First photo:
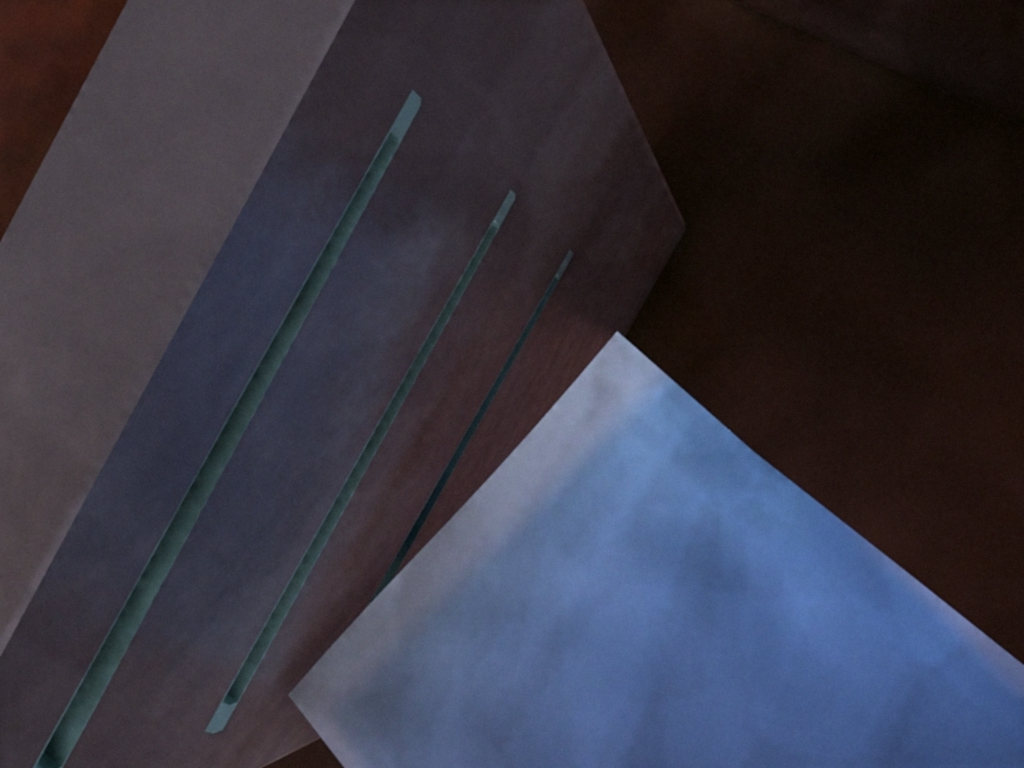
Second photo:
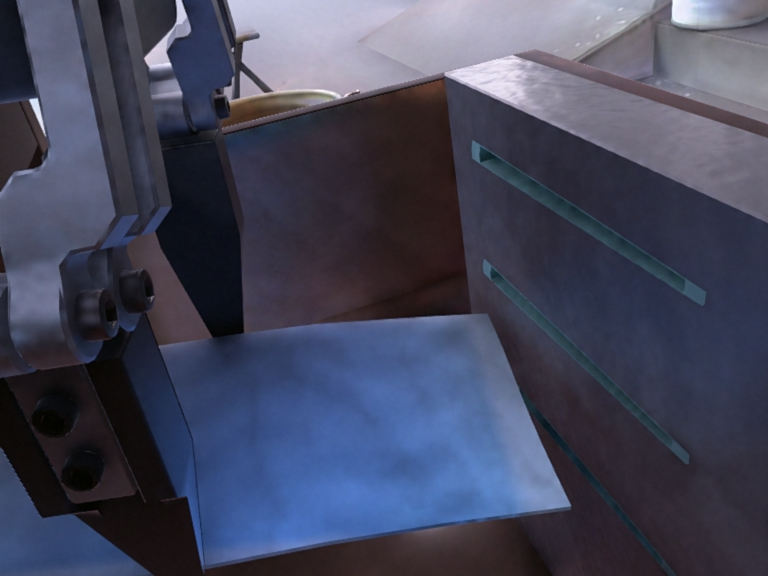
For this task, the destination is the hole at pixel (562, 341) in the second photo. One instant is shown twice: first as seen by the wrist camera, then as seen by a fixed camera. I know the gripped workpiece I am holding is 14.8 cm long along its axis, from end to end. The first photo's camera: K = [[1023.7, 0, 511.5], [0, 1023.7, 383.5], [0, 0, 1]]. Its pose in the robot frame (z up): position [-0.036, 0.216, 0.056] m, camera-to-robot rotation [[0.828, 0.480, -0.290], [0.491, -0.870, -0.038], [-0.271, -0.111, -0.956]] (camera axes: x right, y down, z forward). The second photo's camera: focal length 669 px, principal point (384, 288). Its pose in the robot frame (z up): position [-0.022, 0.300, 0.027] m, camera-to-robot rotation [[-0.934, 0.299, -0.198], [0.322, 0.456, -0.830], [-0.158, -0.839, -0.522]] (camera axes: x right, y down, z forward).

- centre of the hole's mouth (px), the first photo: (361, 467)
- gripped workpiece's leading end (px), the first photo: (445, 515)
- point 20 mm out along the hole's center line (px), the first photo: (485, 546)
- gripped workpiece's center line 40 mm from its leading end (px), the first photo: (644, 740)
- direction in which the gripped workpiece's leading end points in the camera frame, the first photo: [-0.65, -0.67, 0.35]
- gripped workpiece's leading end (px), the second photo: (523, 392)
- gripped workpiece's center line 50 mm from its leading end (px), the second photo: (314, 416)
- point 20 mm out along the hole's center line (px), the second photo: (483, 369)
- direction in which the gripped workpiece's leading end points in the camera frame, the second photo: [0.99, -0.11, 0.03]
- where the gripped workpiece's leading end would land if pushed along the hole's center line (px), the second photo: (559, 379)
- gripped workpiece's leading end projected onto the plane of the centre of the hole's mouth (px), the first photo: (391, 480)

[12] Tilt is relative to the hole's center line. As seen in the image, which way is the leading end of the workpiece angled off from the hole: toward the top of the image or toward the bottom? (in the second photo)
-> bottom

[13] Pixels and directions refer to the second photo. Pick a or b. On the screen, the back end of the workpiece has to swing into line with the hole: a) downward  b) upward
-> a

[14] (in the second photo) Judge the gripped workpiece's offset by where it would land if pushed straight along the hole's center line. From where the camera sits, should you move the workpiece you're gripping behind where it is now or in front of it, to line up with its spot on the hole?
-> In front

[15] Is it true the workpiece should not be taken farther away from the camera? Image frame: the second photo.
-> Yes

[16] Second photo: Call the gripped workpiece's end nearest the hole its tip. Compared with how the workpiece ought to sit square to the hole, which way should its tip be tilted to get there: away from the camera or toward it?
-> Away from the camera

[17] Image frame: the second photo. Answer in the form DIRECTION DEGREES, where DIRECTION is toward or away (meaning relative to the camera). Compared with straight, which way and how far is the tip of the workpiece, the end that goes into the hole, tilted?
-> toward 8

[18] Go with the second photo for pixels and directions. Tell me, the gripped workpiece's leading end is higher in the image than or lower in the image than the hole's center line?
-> lower

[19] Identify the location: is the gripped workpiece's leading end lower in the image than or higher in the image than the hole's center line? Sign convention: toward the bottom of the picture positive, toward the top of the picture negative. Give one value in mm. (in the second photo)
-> +8

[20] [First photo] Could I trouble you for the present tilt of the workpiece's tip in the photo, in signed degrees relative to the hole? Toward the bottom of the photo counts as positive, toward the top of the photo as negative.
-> -15°

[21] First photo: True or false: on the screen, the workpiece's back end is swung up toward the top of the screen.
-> False

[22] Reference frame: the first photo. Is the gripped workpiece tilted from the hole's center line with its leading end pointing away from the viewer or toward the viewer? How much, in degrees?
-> away, 2°

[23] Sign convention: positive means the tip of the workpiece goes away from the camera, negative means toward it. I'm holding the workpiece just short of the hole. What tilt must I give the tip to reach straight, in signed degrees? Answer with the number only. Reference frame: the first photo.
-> -2
